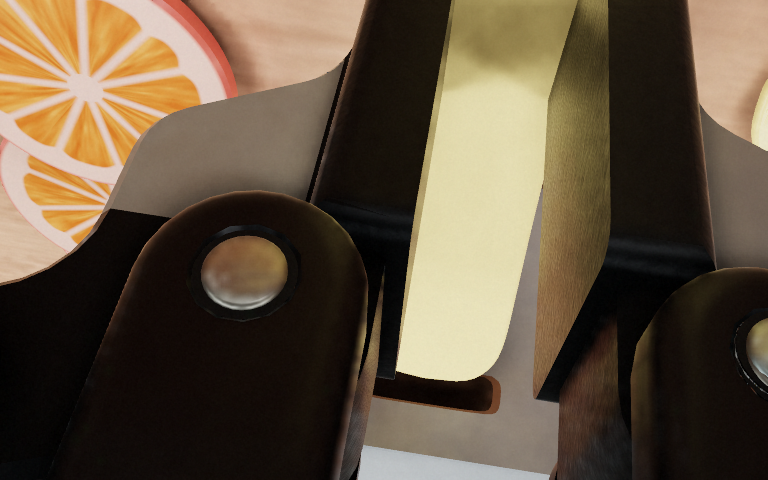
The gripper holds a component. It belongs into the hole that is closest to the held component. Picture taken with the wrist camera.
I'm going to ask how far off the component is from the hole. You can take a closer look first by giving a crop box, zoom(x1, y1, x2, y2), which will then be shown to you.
zoom(230, 70, 640, 480)
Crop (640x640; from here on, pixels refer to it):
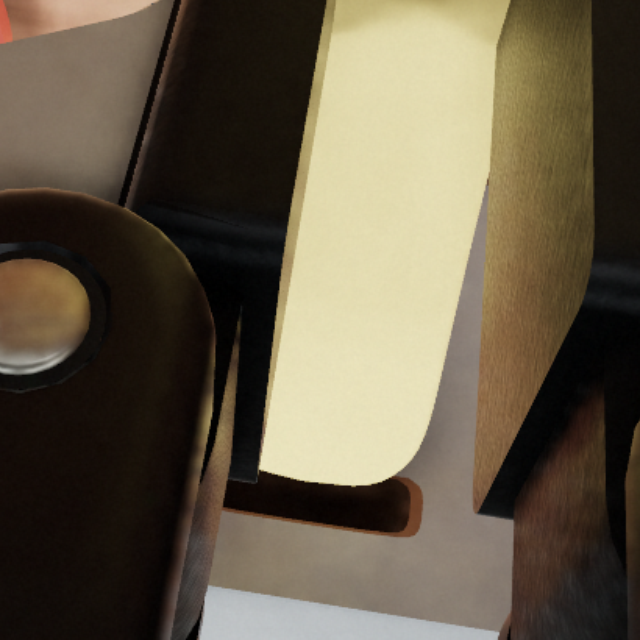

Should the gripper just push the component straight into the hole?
Not yet. Tilt the component's tail end 4.1° toward the viewer, pivoting on its leading end. Then slide it straight in.

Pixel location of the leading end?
(307, 471)

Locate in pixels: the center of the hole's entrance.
(301, 492)

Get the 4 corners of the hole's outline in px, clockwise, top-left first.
(199, 448), (412, 481), (407, 537), (189, 502)

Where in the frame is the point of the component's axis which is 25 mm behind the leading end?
(327, 360)

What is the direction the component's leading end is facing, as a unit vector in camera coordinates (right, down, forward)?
[-0.03, 0.58, 0.82]

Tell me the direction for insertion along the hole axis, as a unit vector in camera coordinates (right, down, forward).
[-0.03, 0.51, 0.86]

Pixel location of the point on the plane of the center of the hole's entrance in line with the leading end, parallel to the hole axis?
(302, 492)

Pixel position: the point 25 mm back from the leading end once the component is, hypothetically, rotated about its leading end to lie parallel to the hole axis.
(328, 377)

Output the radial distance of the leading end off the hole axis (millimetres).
0.1 mm
